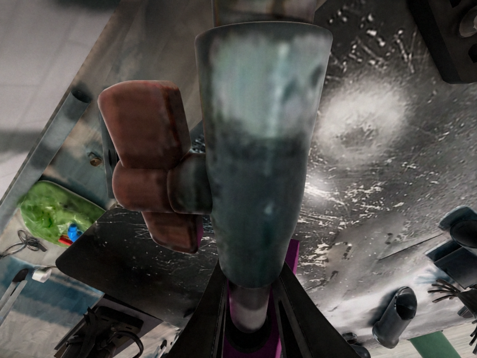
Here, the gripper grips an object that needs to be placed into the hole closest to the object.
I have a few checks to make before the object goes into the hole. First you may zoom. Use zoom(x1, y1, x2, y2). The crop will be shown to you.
zoom(190, 178, 370, 358)
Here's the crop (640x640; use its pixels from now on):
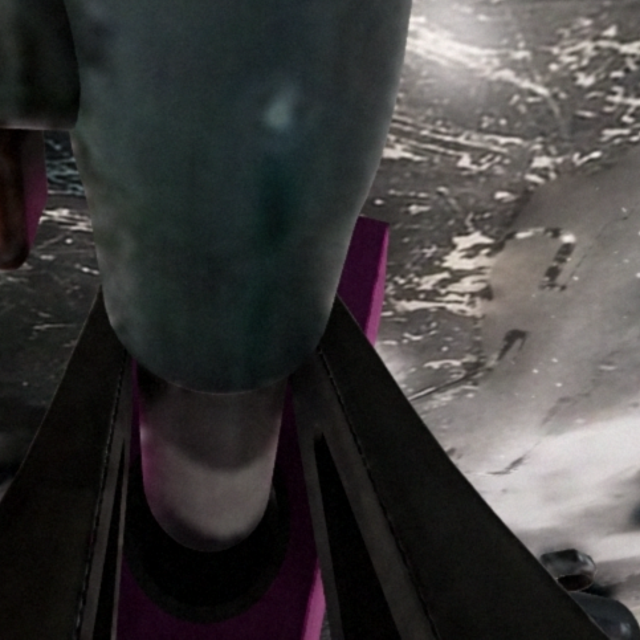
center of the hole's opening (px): (203, 507)
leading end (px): (206, 472)
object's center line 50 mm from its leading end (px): (213, 288)
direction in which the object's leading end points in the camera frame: [0.01, 0.87, 0.50]
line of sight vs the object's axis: 23°
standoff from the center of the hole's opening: 3.5 mm
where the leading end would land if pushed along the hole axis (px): (208, 482)
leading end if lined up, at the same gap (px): (201, 497)
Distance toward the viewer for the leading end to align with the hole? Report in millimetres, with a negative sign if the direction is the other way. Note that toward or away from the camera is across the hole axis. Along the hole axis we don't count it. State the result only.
3.4
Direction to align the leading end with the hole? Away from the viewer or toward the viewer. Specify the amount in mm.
toward, 3.4 mm
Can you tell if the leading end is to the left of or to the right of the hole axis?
right
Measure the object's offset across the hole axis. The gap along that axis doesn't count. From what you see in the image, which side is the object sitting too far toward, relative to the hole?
The right
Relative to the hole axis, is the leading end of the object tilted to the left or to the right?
left
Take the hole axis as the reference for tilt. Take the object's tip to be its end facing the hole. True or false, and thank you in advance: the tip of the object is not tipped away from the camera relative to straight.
False
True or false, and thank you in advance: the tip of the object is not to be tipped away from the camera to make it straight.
True
